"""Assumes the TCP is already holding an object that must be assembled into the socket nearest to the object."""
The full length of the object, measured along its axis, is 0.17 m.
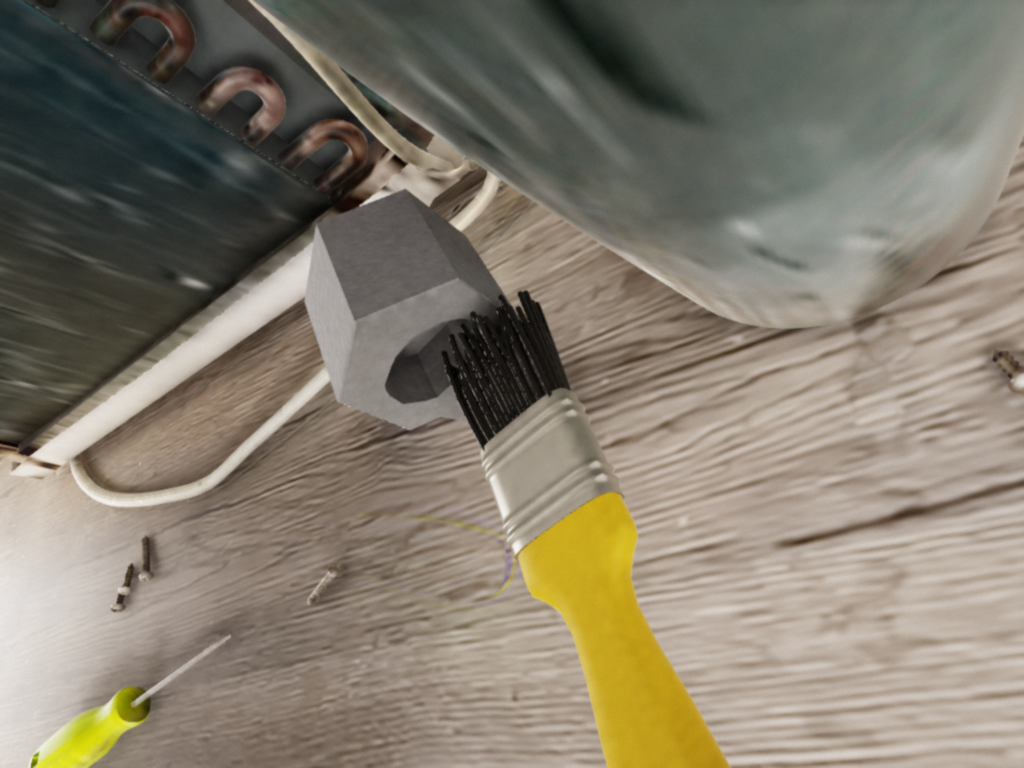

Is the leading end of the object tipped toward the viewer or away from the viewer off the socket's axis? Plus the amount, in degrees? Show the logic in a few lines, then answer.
If it were straight, the object would be seen about 47° from end-on
It's seen about 47° from end-on
Its rear end leans 47 - 47 = 0°
Answer: 0°
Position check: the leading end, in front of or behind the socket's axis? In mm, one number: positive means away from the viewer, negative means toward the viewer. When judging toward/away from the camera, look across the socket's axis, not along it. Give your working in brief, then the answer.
Leading end at [488, 330], socket at [432, 362]
Gap along the axis ≈ 1.4 mm
Pushed straight in, it lands at [486, 326]
Its miss has a component of 6.2 px toward the viewer
Scale that way ≈ 2.73 px/mm
Offset = 6.2 / 2.73 = 2.3 mm
Answer: -2.3
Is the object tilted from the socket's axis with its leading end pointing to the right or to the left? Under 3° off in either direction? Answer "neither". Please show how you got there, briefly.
Leading end at [488, 330]
50 mm back along its center line: [555, 497]
If it were straight, that would be at [580, 485]
The difference has a component of 27.6 px to the left
At about 4.93 px/mm, that's 27.6 / 4.93 = 5.6 mm
Its rear end leans asin(5.6 / 50) = 6° that way, so its leading end points to the right
Answer: Right
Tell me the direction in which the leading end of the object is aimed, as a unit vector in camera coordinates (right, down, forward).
[-0.30, -0.73, 0.61]
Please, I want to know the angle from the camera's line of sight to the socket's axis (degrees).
47
